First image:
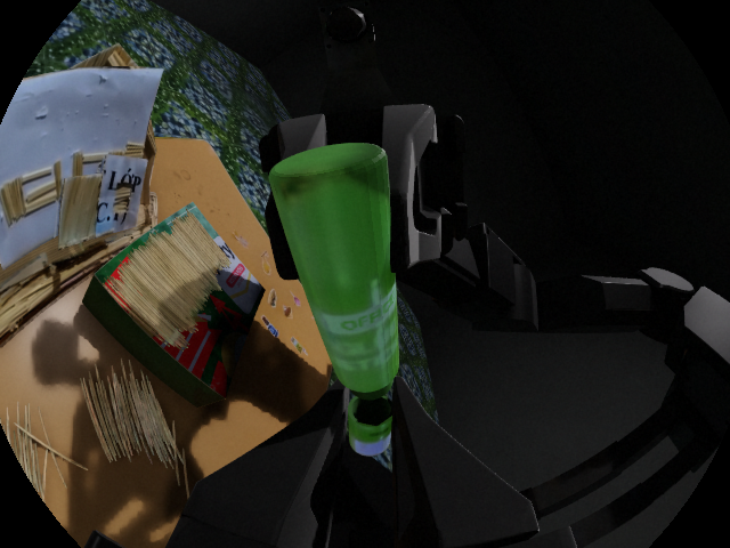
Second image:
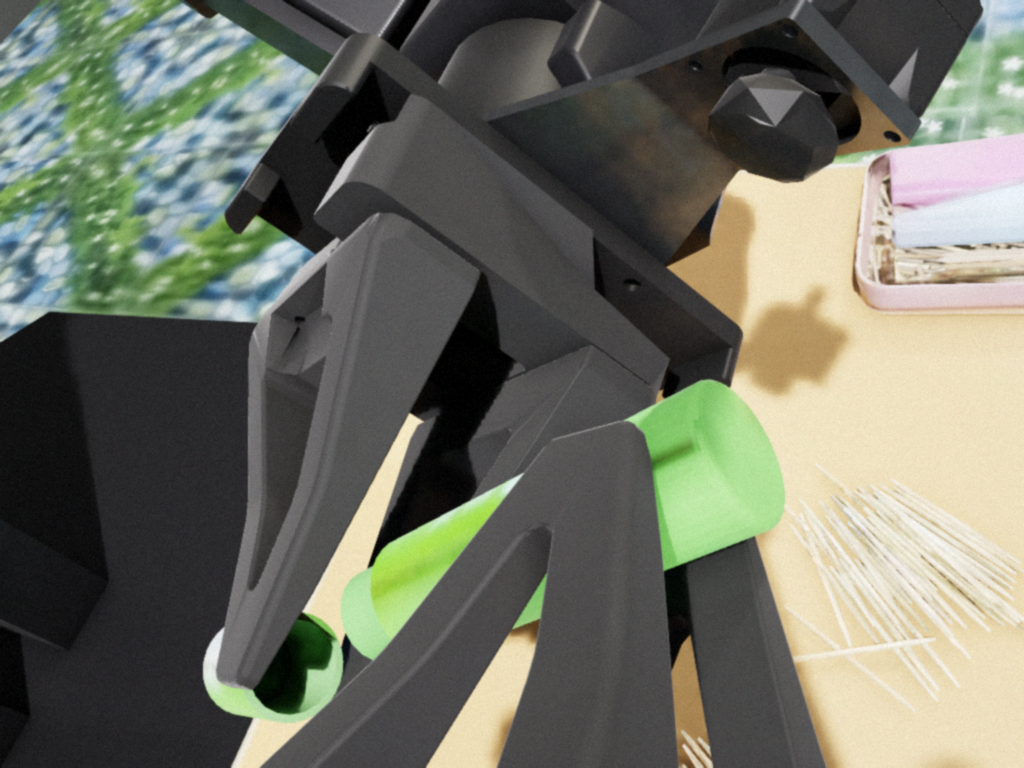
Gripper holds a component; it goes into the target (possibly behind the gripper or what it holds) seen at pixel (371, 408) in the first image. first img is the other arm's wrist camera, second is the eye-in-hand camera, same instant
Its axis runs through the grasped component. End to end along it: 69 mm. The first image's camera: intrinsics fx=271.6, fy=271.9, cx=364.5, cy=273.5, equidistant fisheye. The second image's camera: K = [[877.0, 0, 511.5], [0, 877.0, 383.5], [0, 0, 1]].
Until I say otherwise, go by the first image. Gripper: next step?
Tilt the component's tail end 6 degrees right and 18 degrees away from the camera, pivoting on its leading end. Shift the component 0.07 cm right and 0.88 cm away from the camera. Then push it straight in.
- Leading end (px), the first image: (370, 379)
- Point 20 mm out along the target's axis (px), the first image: (372, 373)
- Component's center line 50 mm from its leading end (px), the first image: (343, 251)
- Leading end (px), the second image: (378, 615)
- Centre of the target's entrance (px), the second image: (293, 666)
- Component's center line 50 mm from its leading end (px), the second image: (620, 505)
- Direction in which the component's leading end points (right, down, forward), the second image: [-0.71, 0.43, 0.56]
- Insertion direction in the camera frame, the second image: [-0.56, 0.25, 0.79]
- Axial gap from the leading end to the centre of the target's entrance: 2.56 cm
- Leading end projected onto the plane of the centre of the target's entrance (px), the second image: (317, 620)
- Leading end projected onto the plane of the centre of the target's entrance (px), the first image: (368, 425)
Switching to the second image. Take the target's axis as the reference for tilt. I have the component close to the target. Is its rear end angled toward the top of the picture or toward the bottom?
Top
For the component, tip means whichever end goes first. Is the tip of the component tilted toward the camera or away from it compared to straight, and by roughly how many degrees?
Toward the camera, 13°
